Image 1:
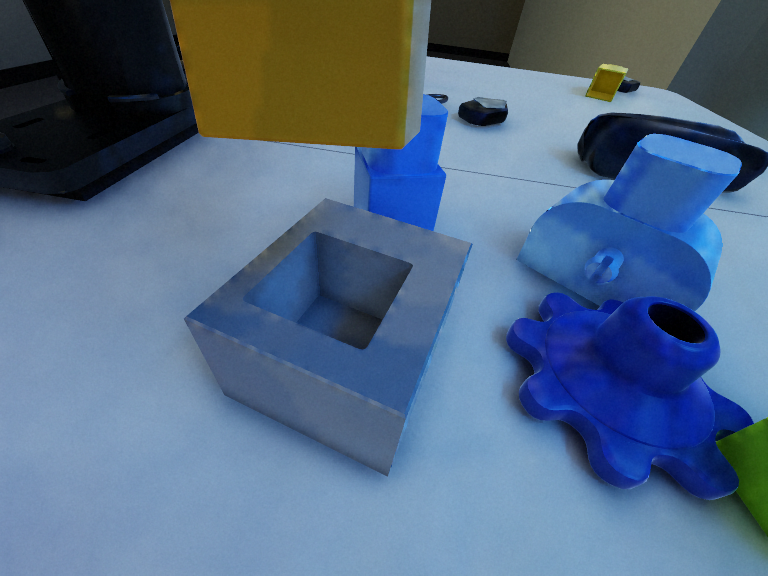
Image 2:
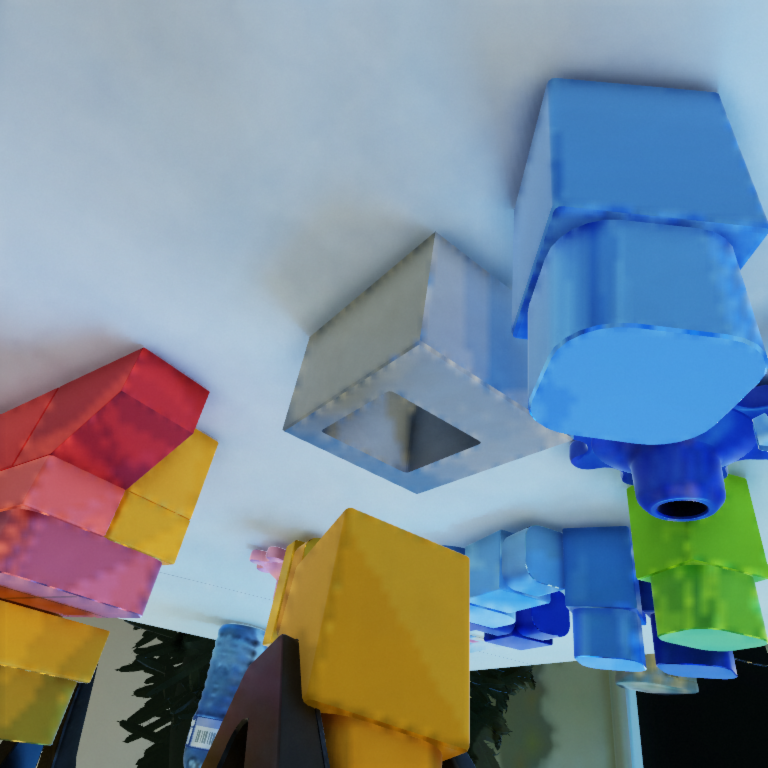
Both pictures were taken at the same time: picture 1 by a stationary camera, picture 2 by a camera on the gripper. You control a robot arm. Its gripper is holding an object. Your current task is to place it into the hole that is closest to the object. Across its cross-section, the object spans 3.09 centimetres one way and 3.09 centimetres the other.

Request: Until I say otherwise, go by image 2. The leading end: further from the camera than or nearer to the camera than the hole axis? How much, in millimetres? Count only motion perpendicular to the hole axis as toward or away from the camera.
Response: nearer, 2 mm
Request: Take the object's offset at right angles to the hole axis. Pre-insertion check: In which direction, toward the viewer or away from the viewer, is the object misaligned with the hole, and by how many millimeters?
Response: Toward the viewer, 2 mm
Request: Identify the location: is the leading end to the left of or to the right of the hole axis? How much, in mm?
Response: 0 mm
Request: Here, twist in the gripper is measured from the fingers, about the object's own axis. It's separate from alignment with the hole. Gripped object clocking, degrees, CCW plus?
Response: +10°
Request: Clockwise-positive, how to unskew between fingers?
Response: +10°
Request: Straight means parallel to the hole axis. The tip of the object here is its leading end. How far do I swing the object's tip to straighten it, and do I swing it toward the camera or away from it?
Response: 15°, toward the camera
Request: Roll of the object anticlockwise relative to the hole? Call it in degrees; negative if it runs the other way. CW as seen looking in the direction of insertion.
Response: 12
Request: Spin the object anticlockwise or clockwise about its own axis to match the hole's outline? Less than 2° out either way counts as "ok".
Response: clockwise
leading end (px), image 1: (329, 134)
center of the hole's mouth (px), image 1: (334, 280)
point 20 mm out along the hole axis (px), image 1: (333, 211)
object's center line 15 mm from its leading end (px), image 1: (325, 30)
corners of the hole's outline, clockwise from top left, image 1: (240, 299), (313, 230), (414, 264), (364, 351)
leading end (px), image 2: (379, 562)
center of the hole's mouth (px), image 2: (399, 436)
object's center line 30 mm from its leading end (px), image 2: (359, 702)
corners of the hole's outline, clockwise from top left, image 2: (320, 431), (390, 390), (482, 442), (406, 473)
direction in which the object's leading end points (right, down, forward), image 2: [0.12, -0.65, 0.75]
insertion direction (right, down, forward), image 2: [0.15, -0.82, 0.56]
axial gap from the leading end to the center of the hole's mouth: 35 mm
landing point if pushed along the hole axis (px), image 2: (399, 433)
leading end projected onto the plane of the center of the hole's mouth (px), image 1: (333, 275)
